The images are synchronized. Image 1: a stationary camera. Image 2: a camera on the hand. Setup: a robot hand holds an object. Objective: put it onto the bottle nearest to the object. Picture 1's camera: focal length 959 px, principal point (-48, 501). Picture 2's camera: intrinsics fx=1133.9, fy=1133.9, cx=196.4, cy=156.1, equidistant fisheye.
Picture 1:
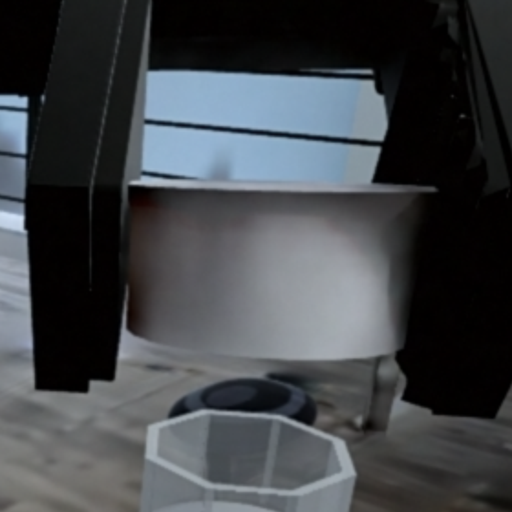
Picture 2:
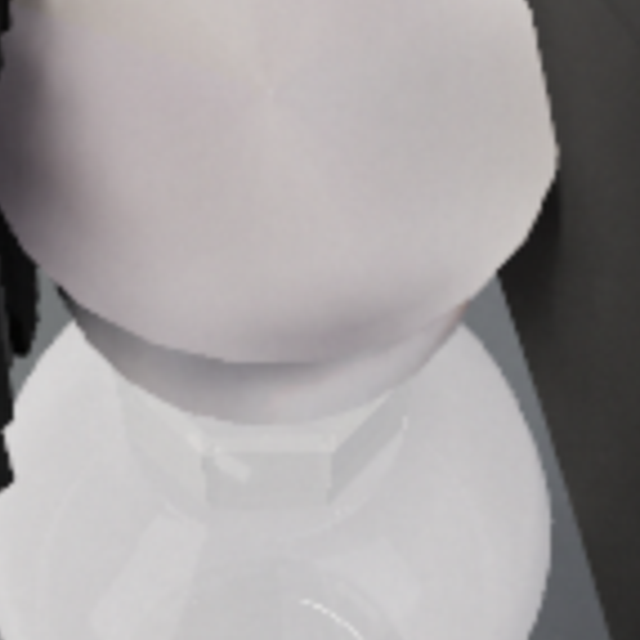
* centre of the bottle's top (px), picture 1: (246, 448)
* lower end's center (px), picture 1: (260, 332)
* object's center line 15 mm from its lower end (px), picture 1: (276, 199)
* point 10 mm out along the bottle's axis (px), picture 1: (257, 373)
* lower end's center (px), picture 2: (267, 211)
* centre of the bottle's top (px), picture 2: (263, 313)
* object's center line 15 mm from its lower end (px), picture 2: (269, 96)
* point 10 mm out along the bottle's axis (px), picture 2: (262, 248)
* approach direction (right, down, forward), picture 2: [0.06, 0.60, 0.79]
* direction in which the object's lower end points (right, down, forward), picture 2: [0.05, 0.50, 0.87]
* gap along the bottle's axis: 15 mm
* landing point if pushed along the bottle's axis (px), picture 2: (268, 315)
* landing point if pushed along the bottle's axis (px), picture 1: (243, 448)
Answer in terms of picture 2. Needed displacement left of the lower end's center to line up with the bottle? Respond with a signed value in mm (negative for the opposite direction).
0
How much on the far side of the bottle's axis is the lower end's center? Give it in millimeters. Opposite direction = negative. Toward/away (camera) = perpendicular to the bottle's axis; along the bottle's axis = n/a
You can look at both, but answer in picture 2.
0
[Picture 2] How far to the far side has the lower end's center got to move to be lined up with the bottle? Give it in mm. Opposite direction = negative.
0
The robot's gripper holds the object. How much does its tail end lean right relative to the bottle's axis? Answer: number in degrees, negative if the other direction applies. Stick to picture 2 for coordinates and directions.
+1
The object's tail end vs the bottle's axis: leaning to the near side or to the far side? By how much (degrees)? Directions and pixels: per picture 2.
near side, 7 deg
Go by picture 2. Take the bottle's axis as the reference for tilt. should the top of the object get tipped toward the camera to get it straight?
no
